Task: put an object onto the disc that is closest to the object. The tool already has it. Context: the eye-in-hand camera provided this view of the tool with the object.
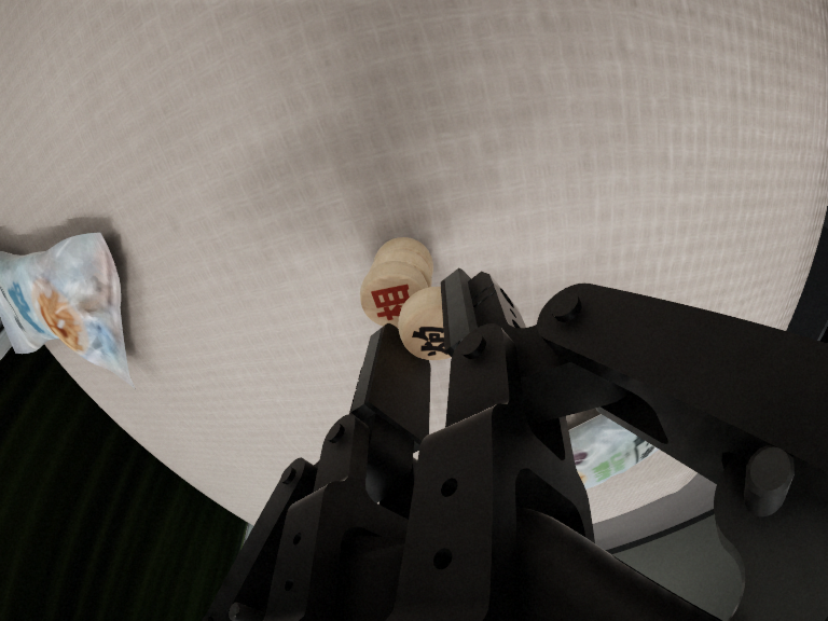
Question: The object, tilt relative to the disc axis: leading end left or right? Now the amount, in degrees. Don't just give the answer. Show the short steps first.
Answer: Leading end at (435, 314)
10 mm back along its center line: (438, 334)
If it were straight, that would be at (436, 334)
The difference has a component of 2.4 px right
At about 3.24 px/mm, that's 2.4 / 3.24 = 0.7 mm
Its rear end leans asin(0.7 / 10) = 4° that way, so its leading end points left
=> 4 degrees left
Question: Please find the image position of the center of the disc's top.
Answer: (393, 304)
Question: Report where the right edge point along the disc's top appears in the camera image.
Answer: (427, 304)
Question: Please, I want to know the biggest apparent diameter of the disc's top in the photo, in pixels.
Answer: 67
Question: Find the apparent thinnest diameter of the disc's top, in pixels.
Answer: 54
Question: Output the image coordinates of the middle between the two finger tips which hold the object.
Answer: (435, 333)
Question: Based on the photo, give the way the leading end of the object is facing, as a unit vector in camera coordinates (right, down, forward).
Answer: [-0.07, -0.61, 0.79]
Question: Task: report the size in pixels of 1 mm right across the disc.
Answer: 2.9
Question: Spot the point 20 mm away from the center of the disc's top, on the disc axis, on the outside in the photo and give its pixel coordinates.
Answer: (390, 343)
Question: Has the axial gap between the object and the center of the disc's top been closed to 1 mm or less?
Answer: No
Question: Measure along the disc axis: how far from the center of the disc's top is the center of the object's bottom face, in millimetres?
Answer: 6.3 mm
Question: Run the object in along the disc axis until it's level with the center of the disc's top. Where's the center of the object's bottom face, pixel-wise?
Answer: (434, 302)
